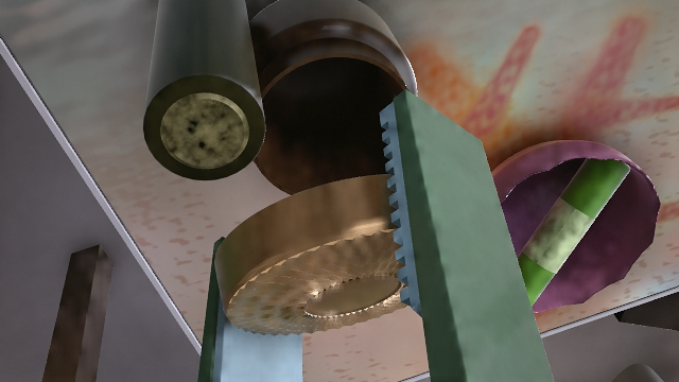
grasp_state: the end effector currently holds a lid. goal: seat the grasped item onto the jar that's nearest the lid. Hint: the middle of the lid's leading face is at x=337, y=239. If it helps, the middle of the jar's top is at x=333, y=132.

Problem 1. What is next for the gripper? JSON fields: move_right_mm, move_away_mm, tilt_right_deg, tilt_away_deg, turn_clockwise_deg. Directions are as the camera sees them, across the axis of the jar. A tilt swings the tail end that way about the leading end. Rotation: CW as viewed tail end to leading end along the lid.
{"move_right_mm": 6.5, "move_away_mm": -0.3, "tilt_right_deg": 0, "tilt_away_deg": -27, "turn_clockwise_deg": 0}
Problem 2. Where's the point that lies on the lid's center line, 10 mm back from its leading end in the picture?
x=349, y=280
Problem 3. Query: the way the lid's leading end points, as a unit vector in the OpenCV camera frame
[-0.25, -0.86, 0.45]
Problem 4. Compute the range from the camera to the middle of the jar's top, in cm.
19.0 cm
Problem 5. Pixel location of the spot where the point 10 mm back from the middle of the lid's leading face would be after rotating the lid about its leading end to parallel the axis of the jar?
x=345, y=268
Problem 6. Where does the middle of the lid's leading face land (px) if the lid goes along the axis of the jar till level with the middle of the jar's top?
x=311, y=140
